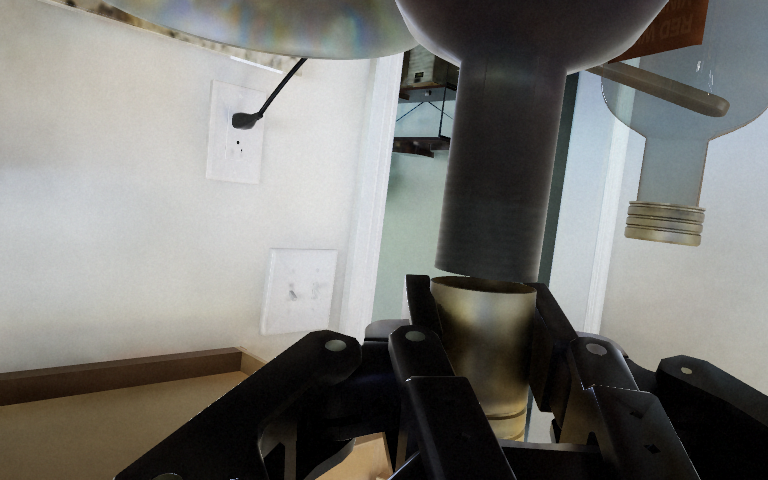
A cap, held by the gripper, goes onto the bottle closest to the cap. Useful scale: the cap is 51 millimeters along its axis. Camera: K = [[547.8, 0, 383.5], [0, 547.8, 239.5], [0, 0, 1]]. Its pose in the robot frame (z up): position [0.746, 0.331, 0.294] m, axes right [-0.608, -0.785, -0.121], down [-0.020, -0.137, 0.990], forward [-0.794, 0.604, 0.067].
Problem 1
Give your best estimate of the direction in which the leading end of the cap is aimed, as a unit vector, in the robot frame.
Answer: [0.02, 0.03, -1.00]

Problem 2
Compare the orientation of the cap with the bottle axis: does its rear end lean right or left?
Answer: right

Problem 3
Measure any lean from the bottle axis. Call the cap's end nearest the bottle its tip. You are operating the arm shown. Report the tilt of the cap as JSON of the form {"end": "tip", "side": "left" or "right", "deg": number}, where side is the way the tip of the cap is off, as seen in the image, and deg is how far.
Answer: {"end": "tip", "side": "left", "deg": 2}

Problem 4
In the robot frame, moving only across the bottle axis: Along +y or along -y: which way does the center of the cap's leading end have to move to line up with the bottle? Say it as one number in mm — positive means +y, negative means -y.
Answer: -1

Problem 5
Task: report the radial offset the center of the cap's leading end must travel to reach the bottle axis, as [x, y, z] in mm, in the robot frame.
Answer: [1.9, -1.1, 0.0]

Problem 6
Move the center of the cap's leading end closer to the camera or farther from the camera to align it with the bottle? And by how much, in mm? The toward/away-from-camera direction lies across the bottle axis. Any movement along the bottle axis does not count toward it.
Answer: Hard to tell from this view: somewhere between 4 mm closer and 8 mm farther. A closer look or another angle would help.
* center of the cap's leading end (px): (482, 283)
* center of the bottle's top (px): (485, 273)
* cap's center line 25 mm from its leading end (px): (475, 369)
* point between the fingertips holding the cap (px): (470, 307)
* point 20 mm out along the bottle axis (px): (475, 342)
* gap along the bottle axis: 3 mm
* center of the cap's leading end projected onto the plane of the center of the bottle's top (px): (484, 272)
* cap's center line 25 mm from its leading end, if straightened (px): (471, 368)
